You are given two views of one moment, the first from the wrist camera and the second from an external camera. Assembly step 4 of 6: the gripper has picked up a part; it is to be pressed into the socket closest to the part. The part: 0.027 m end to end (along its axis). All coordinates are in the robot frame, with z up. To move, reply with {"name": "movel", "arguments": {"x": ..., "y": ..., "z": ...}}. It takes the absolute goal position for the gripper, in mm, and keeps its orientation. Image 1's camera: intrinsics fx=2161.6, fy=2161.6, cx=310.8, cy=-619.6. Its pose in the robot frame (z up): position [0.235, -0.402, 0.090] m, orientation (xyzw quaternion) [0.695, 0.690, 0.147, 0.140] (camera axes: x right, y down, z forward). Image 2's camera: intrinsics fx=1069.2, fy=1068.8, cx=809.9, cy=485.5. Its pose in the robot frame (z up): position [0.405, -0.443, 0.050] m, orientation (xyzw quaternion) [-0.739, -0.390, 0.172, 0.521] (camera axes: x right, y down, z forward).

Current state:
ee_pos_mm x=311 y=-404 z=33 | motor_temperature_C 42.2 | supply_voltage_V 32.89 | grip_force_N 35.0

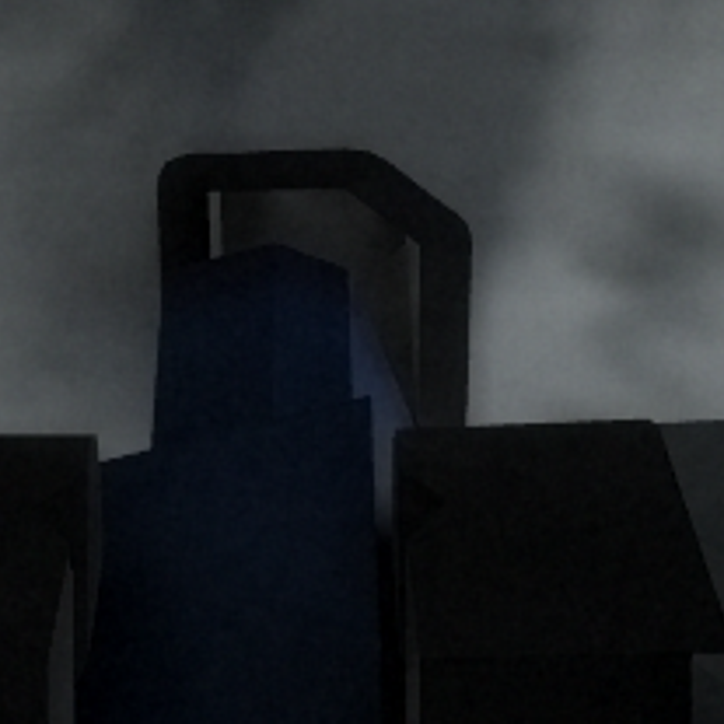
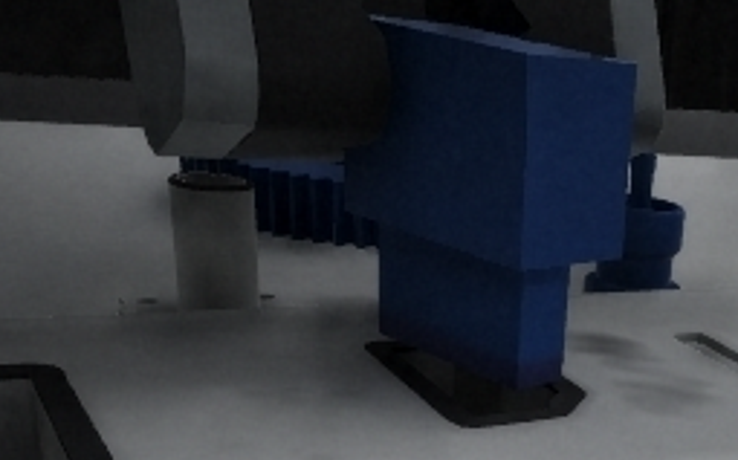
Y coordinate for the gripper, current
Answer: -404
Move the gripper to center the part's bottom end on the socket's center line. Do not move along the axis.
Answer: {"name": "movel", "arguments": {"x": 311, "y": -404, "z": 33}}
